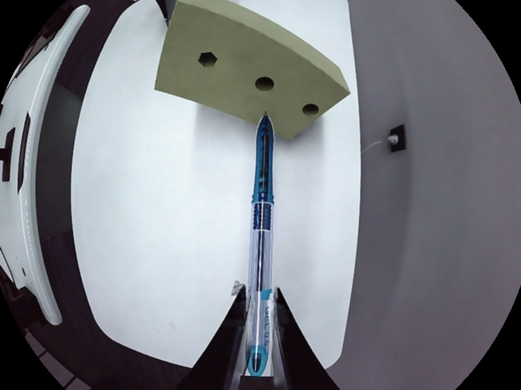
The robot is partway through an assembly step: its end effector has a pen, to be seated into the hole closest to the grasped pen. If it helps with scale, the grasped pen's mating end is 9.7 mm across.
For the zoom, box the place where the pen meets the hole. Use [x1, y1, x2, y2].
[200, 40, 310, 150]
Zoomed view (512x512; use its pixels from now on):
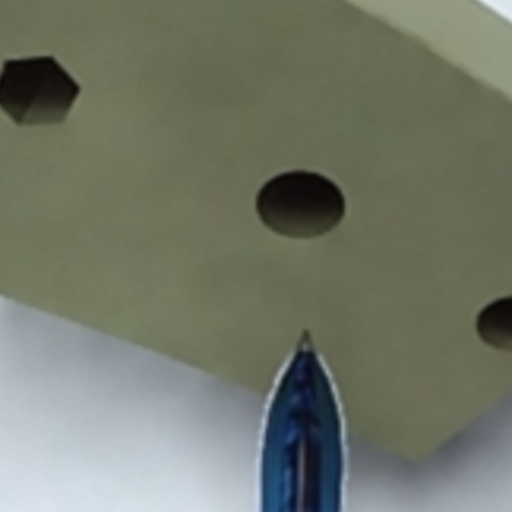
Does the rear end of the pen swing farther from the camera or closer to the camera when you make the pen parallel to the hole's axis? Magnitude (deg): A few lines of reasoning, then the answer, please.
Leading end at (306, 329)
20 mm back along its center line: (302, 455)
If it were straight, that would be at (301, 450)
The difference has a component of 5.7 px farther from the camera
At about 5.47 px/mm, that's 5.7 / 5.47 = 1.0 mm
Its rear end leans asin(1.0 / 20) = 3° that way, so its leading end points closer to the camera
Answer: 3° closer
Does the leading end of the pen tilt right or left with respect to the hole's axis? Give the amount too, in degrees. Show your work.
Leading end at (306, 329)
20 mm back along its center line: (302, 455)
If it were straight, that would be at (301, 450)
The difference has a component of 1.6 px right
At about 8.94 px/mm, that's 1.6 / 8.94 = 0.2 mm
Its rear end leans asin(0.2 / 20) = 1° that way, so its leading end points left
Answer: 1° left
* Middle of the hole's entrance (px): (300, 205)
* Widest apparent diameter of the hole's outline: 89 px
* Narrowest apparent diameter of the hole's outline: 68 px
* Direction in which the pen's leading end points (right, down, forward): [0.04, -0.95, 0.31]
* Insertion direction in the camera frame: [0.05, -0.93, 0.36]
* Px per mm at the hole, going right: 7.0
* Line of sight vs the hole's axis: 35°
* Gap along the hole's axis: 27.3 mm
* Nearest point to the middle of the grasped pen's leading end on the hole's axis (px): (293, 328)
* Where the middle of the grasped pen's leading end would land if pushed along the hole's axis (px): (311, 207)
